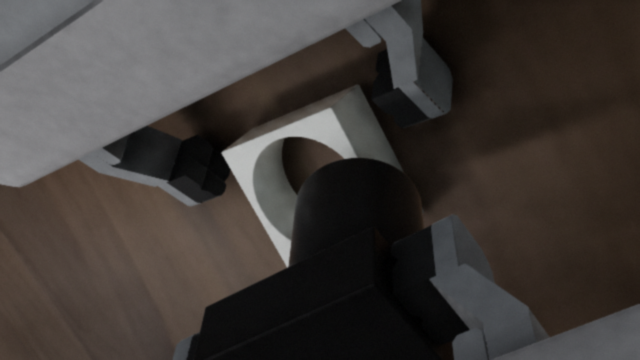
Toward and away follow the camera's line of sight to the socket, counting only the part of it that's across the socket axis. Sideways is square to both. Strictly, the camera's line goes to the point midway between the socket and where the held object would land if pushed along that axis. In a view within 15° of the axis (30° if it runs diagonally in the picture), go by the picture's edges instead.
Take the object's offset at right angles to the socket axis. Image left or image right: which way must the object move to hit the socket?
Image left

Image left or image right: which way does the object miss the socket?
Image right

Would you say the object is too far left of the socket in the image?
No

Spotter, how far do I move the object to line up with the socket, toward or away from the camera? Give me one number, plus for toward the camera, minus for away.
-20.4 mm

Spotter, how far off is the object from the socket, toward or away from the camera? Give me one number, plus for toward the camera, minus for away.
+20.4 mm

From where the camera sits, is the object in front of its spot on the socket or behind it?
in front

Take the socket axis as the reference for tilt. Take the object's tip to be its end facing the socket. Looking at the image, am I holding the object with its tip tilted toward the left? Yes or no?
Yes

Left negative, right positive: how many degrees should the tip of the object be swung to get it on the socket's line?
23.3°
